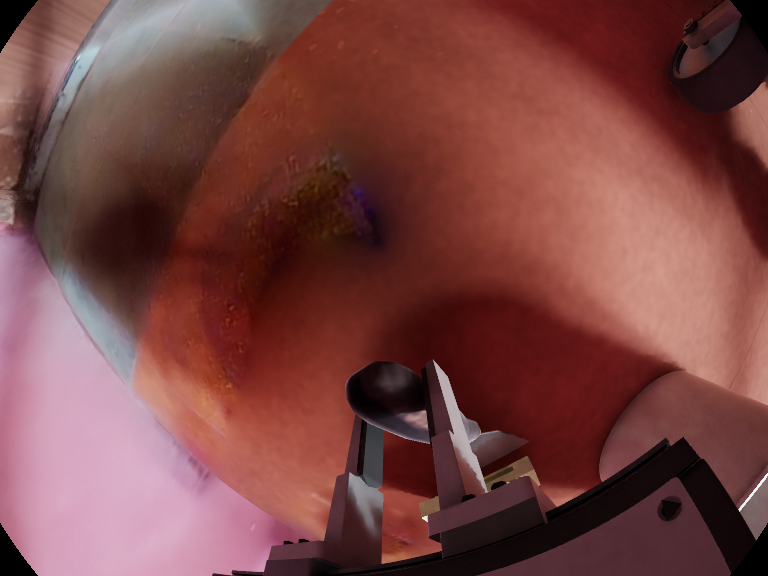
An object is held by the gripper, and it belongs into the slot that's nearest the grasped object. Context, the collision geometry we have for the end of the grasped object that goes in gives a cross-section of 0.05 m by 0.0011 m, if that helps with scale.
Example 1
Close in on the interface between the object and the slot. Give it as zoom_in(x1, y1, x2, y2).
zoom_in(370, 270, 640, 540)
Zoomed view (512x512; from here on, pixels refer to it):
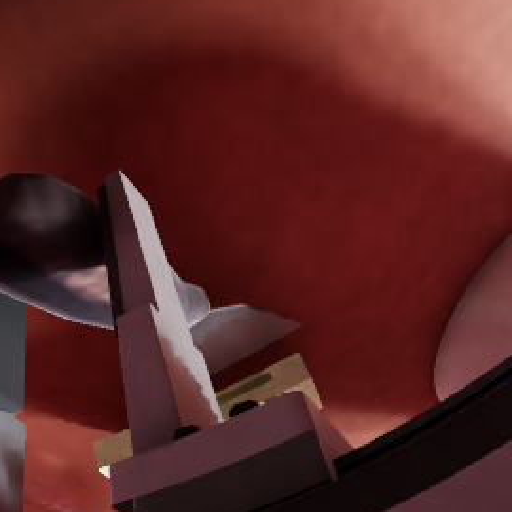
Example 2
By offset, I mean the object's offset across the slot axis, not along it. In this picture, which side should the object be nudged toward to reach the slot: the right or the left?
It should be nudged toward the left.
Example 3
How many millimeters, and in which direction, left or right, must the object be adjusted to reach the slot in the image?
23.3 mm, left
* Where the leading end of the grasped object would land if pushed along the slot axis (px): (261, 363)
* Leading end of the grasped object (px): (254, 351)
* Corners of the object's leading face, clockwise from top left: (208, 374), (300, 323), (301, 325), (209, 376)
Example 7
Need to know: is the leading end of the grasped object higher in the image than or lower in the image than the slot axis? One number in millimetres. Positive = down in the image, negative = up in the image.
-10.9
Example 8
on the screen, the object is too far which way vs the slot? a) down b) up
b
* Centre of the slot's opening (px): (221, 399)
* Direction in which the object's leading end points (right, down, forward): [0.59, 0.57, 0.58]
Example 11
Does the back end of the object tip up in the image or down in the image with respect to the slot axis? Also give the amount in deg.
Down, 17°
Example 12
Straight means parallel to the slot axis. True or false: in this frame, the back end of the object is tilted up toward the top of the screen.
False
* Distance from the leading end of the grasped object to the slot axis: 25.7 mm
